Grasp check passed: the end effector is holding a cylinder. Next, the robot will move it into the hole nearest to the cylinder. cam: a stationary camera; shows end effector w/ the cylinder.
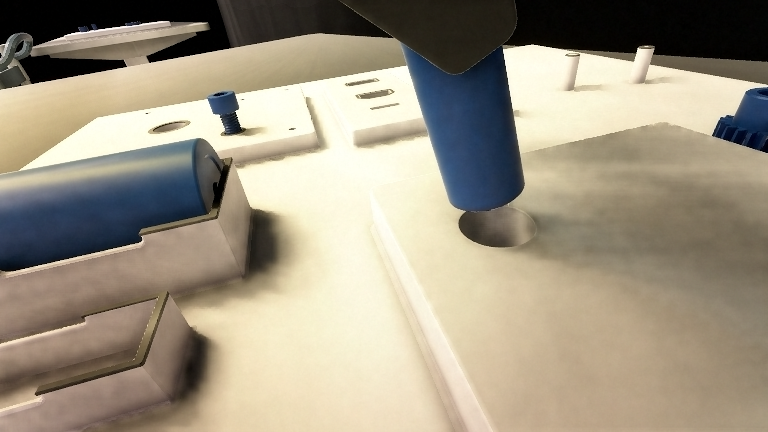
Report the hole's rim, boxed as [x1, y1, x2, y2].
[458, 204, 535, 246]
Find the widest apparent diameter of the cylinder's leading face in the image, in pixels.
78
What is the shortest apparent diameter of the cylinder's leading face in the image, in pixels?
40
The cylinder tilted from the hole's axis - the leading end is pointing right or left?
Right
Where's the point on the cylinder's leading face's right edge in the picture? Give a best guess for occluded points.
(525, 185)
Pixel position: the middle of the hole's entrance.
(496, 223)
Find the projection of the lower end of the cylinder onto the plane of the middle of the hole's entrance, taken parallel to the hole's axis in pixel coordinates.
(483, 224)
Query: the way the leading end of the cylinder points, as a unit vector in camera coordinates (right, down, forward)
[0.35, 0.78, 0.52]
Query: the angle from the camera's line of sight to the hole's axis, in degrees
55.0
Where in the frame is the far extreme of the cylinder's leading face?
(486, 171)
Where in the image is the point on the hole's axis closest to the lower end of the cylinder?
(499, 189)
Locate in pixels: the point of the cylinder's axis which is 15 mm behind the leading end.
(470, 127)
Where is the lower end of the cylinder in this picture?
(485, 190)
